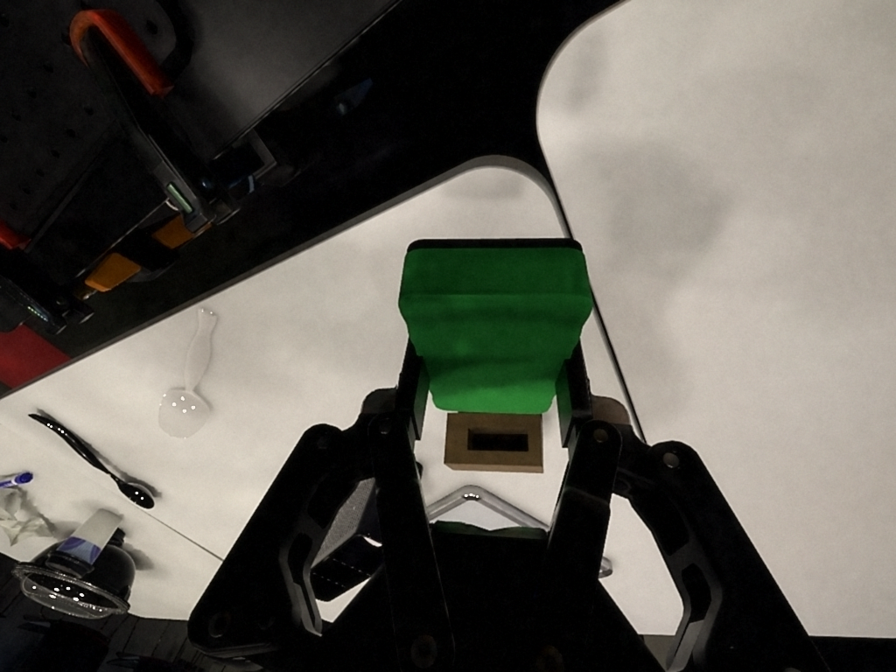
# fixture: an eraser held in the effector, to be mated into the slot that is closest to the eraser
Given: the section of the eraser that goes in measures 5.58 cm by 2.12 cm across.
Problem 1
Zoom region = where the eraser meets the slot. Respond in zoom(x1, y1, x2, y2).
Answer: zoom(310, 160, 710, 560)
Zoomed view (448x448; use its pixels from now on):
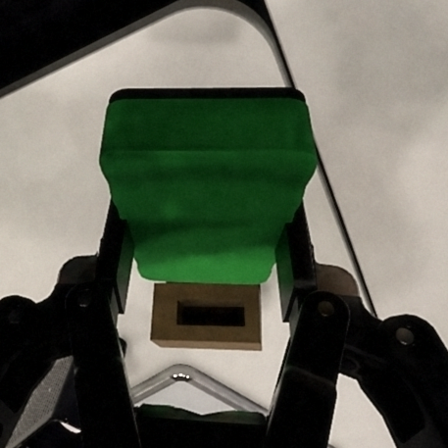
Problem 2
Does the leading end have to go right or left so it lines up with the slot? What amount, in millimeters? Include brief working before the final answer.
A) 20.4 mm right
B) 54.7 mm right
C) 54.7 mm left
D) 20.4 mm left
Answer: Leading end at (203, 261), slot at (210, 312)
Gap along the axis ≈ 180.5 mm
Pushed straight in, it lands at (237, 334)
Its miss has a component of 25.3 px right
Scale that way ≈ 1.24 px/mm
Offset = 25.3 / 1.24 = 20.4 mm
Answer: D
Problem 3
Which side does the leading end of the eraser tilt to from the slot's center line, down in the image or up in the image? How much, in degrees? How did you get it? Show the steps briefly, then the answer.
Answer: Leading end at (203, 261)
50 mm back along its center line: (204, 211)
If it were straight, that would be at (182, 215)
The difference has a component of 2.8 px up in the image
At about 2.54 px/mm, that's 2.8 / 2.54 = 1.1 mm
Its rear end leans asin(1.1 / 50) = 1° that way, so its leading end points down in the image
Answer: down, 1°
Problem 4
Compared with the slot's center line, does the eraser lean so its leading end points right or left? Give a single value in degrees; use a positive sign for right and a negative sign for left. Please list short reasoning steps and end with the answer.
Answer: Leading end at (203, 261)
50 mm back along its center line: (204, 211)
If it were straight, that would be at (182, 215)
The difference has a component of 21.7 px right
At about 2.79 px/mm, that's 21.7 / 2.79 = 7.8 mm
Its rear end leans asin(7.8 / 50) = 9° that way, so its leading end points left
Answer: -9
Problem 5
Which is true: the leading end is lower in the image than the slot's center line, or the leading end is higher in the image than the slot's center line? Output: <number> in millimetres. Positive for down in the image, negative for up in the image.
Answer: 18.8
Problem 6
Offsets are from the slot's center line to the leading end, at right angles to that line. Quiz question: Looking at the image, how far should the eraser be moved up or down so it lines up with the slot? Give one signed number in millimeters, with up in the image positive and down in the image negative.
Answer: +18.8 mm
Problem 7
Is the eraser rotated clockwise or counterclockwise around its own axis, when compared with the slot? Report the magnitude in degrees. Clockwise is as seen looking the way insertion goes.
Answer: counterclockwise, 1°
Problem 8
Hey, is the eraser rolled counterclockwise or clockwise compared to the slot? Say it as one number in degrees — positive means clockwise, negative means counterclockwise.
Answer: -1
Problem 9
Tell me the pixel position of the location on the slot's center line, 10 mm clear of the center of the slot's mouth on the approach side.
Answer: (208, 309)
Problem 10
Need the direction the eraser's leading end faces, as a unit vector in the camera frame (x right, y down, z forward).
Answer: [0.09, 0.48, 0.87]
